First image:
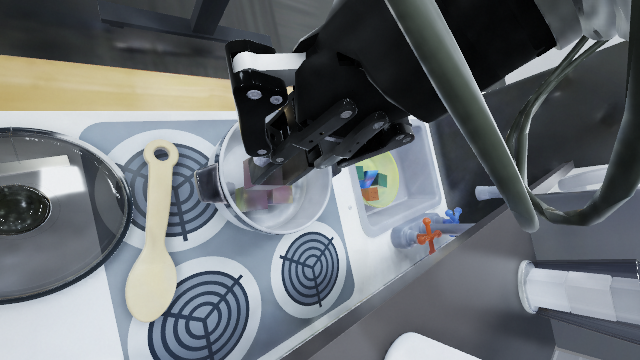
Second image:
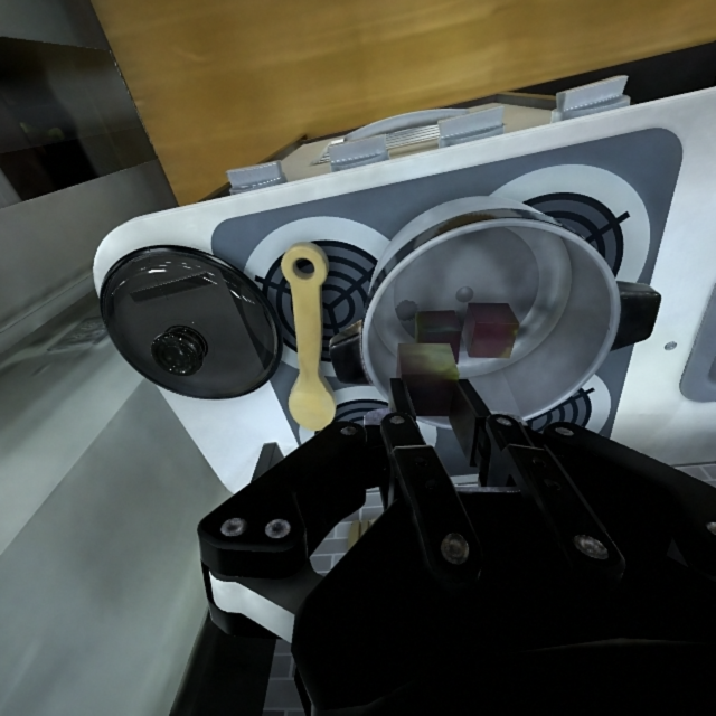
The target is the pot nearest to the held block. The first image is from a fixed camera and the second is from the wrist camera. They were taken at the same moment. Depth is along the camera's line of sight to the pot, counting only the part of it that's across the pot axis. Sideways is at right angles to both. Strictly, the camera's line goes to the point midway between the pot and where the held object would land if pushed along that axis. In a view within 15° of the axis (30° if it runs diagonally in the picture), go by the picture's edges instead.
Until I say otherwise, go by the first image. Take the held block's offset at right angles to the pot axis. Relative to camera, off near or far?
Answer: Near
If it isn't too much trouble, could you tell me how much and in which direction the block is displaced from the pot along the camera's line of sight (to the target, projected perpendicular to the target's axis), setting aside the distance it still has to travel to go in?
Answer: 32 mm toward the camera
